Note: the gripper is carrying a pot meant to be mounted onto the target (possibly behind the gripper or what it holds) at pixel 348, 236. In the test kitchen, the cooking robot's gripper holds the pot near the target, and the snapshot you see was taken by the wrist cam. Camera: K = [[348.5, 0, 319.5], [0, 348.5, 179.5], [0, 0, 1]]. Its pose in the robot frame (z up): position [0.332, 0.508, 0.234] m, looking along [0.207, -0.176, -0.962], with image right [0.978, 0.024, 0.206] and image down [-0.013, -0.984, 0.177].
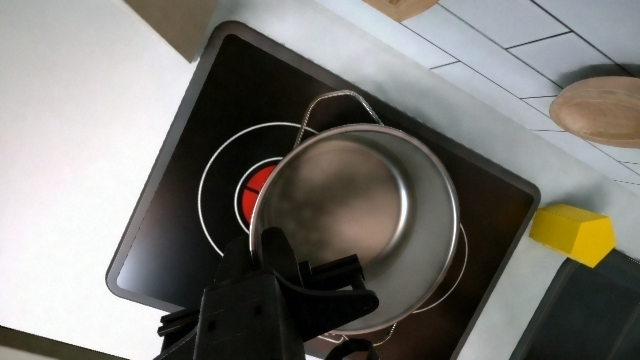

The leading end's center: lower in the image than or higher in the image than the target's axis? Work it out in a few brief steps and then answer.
Leading end at [338, 210], target at [348, 236]
Gap along the axis ≈ 3.4 mm
Pushed straight on, it lands at [336, 209]
Its miss has a component of 27.9 px toward the top of the picture
Scale that way ≈ 1.35 px/mm
Offset = 27.9 / 1.35 = 20.7 mm
Answer: Higher

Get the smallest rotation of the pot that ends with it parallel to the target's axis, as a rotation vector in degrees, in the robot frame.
[1, 1, 0]

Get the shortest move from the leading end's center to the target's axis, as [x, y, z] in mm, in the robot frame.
[9.2, -20.4, 0.0]

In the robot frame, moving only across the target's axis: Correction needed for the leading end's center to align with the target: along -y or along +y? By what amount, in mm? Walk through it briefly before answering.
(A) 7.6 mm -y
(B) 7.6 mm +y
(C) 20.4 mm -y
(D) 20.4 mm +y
Move right ≈ 8.7 mm, along [1.00, 0.02, 0.00]
Move toward the bottom of the picture ≈ 20.6 mm, along [0.02, -1.00, 0.00]
y: 8.7 × 0.02 + 20.6 × -1.0 = -20.4 mm
Answer: C

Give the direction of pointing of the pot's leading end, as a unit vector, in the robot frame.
[0.01, -0.01, -1.00]
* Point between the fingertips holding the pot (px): [260, 245]
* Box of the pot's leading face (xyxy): [267, 140, 403, 276]
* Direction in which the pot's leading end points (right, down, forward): [-0.19, -0.17, 0.97]
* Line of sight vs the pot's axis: 20°
